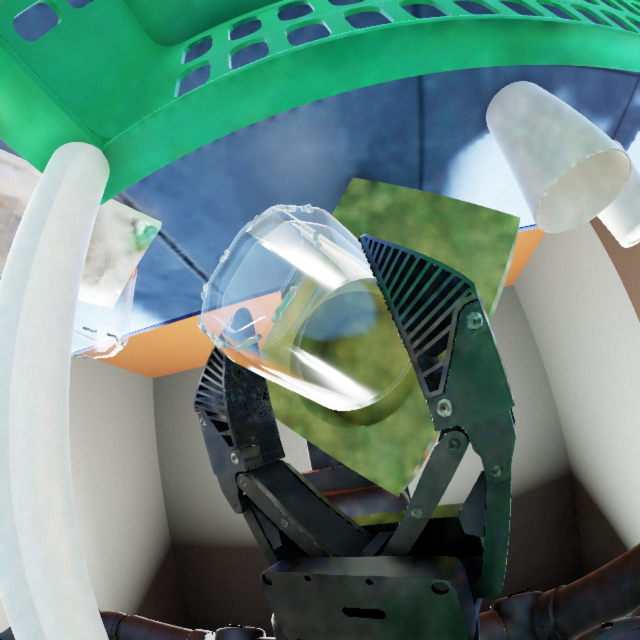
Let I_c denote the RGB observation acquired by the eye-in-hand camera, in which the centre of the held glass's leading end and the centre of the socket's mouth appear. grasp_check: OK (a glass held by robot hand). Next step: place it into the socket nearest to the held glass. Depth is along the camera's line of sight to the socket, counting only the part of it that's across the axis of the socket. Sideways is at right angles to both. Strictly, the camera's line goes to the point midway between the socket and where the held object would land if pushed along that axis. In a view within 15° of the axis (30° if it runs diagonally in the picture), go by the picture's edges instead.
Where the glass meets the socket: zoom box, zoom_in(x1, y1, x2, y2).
zoom_in(180, 170, 530, 520)
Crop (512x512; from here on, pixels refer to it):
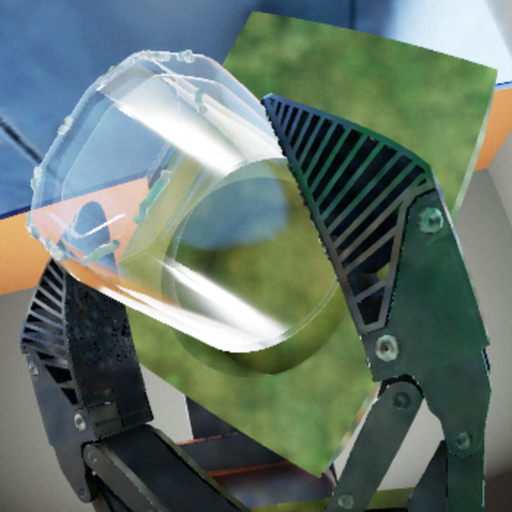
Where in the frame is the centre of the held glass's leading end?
(252, 245)
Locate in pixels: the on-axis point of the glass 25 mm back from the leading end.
(208, 216)
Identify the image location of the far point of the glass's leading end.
(189, 211)
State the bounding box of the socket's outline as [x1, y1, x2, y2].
[161, 177, 352, 377]
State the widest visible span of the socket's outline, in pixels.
203
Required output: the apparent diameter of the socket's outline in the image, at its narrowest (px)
187
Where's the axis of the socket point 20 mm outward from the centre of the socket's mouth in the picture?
(229, 263)
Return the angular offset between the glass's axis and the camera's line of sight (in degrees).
40
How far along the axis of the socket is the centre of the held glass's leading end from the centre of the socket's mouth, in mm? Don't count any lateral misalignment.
12.2 mm
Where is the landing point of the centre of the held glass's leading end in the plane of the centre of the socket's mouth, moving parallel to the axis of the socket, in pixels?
(263, 253)
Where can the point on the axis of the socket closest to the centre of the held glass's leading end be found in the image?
(238, 267)
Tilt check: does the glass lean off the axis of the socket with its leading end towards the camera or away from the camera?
towards
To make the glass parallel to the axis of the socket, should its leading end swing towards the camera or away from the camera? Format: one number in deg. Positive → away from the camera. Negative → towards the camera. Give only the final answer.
15
